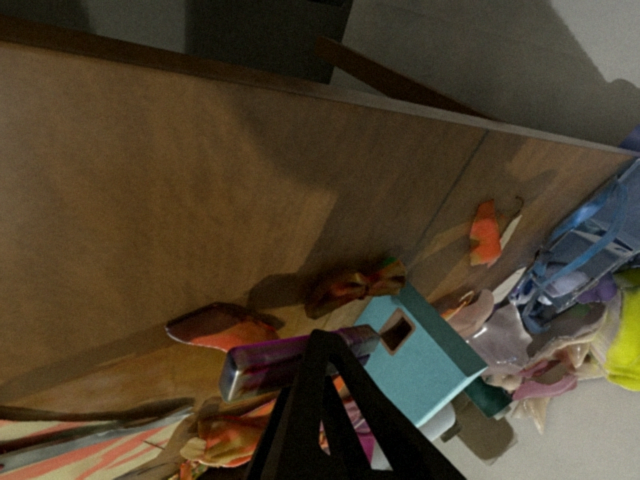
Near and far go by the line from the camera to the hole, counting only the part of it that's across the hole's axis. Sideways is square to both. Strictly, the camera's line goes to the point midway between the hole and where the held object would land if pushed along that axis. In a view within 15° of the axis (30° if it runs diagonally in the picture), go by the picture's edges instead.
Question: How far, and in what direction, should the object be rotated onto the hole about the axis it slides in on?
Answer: 11 degrees clockwise

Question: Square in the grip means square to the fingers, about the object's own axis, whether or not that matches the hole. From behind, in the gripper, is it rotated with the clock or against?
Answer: against

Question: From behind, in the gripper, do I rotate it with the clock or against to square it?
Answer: with

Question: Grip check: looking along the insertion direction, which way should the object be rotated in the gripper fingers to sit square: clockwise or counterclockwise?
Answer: Clockwise

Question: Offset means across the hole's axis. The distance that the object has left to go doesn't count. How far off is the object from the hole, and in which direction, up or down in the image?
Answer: 2.8 mm down

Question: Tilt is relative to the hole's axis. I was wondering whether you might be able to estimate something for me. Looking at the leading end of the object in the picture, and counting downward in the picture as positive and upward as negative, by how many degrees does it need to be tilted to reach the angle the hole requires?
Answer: -2°

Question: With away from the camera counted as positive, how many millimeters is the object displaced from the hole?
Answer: -2.7 mm

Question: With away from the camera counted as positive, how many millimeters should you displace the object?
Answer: 2.7 mm

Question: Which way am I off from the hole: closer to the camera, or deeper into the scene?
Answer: Closer to the camera.
